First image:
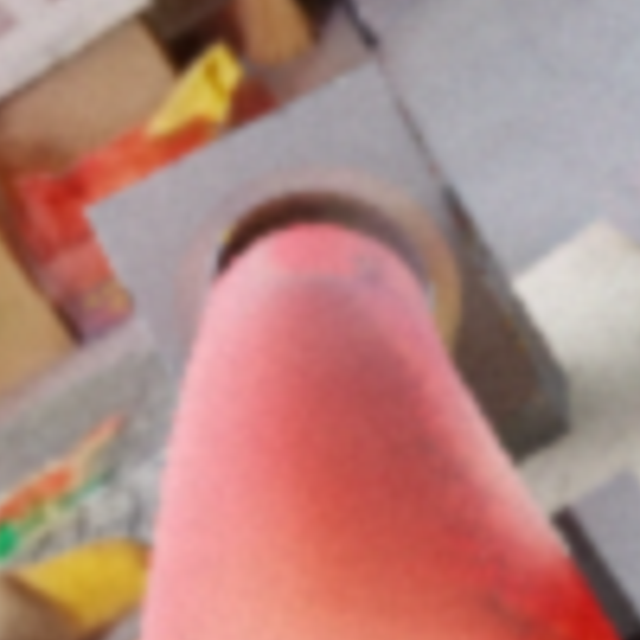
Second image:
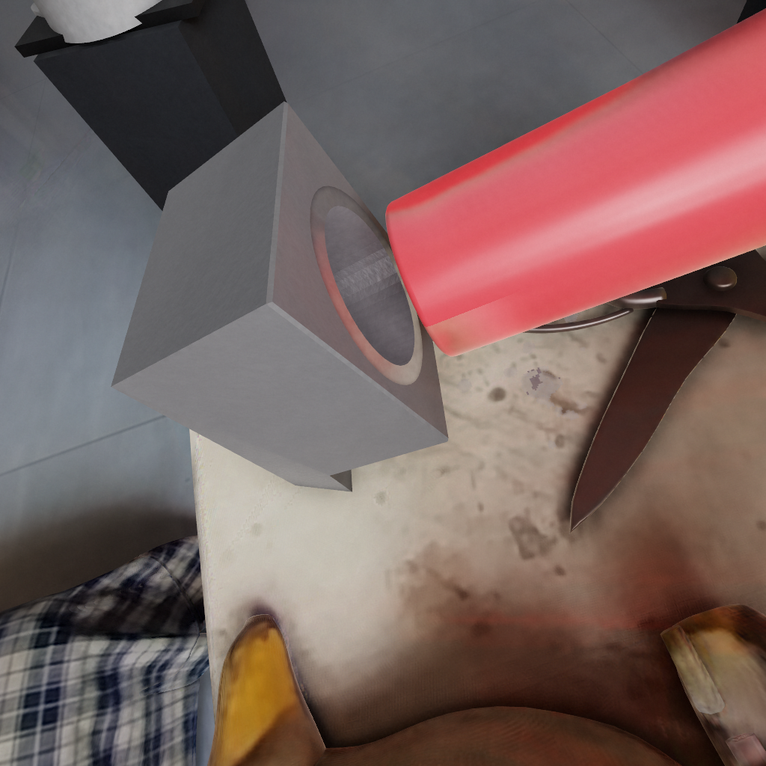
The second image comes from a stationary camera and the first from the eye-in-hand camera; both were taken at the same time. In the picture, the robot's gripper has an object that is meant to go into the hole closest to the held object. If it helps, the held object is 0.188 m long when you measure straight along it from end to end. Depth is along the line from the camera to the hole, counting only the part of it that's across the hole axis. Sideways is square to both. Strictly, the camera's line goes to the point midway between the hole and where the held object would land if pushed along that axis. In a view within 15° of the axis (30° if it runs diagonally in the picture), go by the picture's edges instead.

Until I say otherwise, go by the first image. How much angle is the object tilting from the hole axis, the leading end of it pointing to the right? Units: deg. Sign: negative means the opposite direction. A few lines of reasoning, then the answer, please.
Leading end at (317, 336)
50 mm back along its center line: (330, 406)
If it were straight, that would be at (304, 393)
The difference has a component of 25.1 px to the right
At about 7.57 px/mm, that's 25.1 / 7.57 = 3.3 mm
Its tail end leans asin(3.3 / 50) = 4° that way, so its leading end points to the left
Answer: -4
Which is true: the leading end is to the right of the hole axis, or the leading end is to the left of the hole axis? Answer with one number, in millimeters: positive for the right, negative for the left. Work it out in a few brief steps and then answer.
Leading end at (317, 336), hole at (316, 304)
Gap along the axis ≈ 9.8 mm
Pushed straight in, it lands at (319, 327)
Its miss has a component of 2.3 px to the right
Scale that way ≈ 5.91 px/mm
Offset = 2.3 / 5.91 = 0.4 mm
Answer: 0.4
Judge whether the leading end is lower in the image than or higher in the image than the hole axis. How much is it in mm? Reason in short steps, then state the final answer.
Leading end at (317, 336), hole at (316, 304)
Gap along the axis ≈ 9.8 mm
Pushed straight in, it lands at (319, 327)
Its miss has a component of 23.3 px toward the bottom of the picture
Scale that way ≈ 5.86 px/mm
Offset = 23.3 / 5.86 = 4.0 mm
Answer: 4.0 mm lower
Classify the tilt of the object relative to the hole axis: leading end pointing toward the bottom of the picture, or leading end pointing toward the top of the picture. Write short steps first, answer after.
Leading end at (317, 336)
50 mm back along its center line: (330, 406)
If it were straight, that would be at (304, 393)
The difference has a component of 12.7 px toward the bottom of the picture
At about 7.44 px/mm, that's 12.7 / 7.44 = 1.7 mm
Its tail end leans asin(1.7 / 50) = 2° that way, so its leading end points toward the top of the picture
Answer: up
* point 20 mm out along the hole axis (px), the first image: (312, 321)
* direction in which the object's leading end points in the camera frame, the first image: [-0.14, -0.10, 0.99]
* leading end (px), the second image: (421, 282)
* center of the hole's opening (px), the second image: (375, 286)
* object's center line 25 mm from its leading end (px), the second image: (530, 233)
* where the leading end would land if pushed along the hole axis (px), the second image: (384, 299)
